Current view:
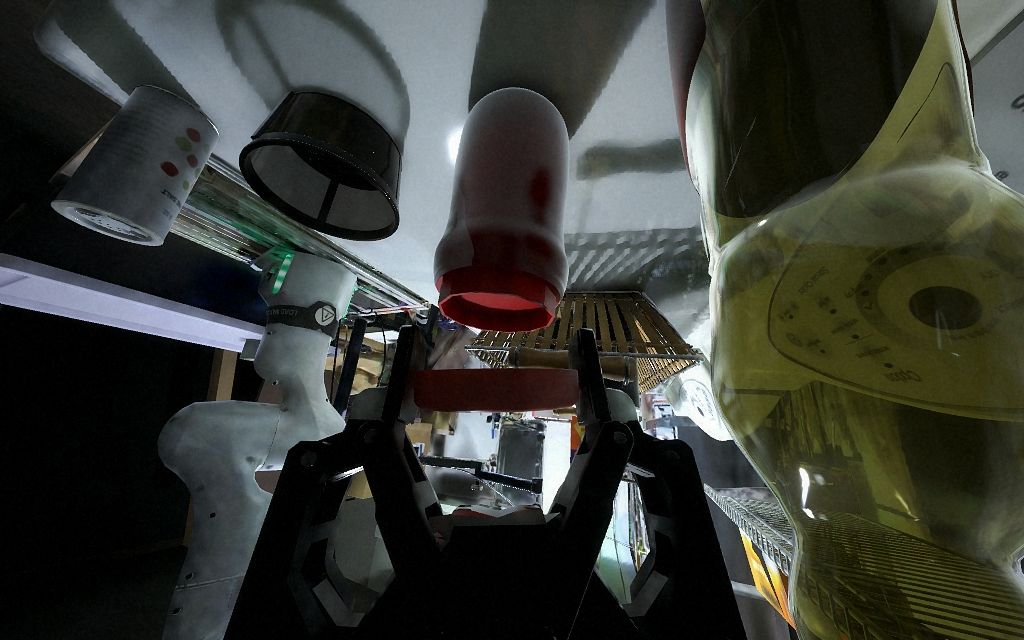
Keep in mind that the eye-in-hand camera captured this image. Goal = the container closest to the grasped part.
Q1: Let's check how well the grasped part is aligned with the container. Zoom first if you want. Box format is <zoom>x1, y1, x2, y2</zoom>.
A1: <zoom>340, 190, 610, 460</zoom>
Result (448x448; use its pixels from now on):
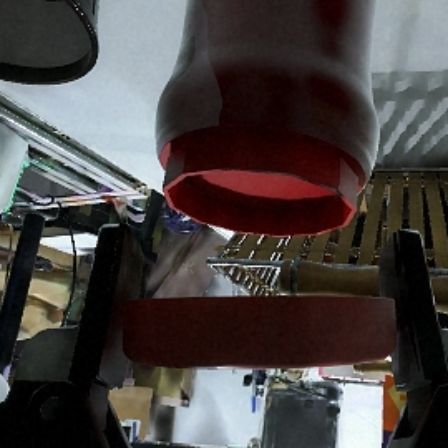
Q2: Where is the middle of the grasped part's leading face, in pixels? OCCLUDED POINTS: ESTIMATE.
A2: (261, 300)
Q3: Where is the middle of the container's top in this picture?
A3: (259, 208)
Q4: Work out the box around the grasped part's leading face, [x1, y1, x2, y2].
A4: [125, 295, 393, 303]
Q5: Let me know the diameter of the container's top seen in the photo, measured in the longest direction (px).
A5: 193 px
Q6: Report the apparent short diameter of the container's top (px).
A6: 66 px
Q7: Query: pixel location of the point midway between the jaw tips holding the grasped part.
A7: (262, 214)
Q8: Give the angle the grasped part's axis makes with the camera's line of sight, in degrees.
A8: 88.4°
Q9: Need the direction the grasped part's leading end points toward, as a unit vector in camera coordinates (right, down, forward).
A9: [-0.01, -0.98, 0.19]
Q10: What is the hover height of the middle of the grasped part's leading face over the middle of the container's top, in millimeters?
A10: 30.6 mm
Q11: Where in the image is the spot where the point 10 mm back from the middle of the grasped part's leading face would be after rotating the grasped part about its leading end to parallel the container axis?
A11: (257, 341)
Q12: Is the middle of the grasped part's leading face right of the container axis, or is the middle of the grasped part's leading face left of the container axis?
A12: right
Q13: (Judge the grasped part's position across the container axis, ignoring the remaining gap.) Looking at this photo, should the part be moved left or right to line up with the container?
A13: It should be moved left.
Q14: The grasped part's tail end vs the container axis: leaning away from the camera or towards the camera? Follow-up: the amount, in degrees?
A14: away, 7.7°
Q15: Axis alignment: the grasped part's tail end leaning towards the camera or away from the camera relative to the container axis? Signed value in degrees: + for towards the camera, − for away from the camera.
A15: -7.7
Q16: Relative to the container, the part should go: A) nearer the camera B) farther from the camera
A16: B
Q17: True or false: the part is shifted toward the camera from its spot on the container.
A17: True
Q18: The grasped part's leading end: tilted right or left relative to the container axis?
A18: left
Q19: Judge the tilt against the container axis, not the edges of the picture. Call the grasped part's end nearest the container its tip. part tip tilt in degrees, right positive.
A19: -6.1
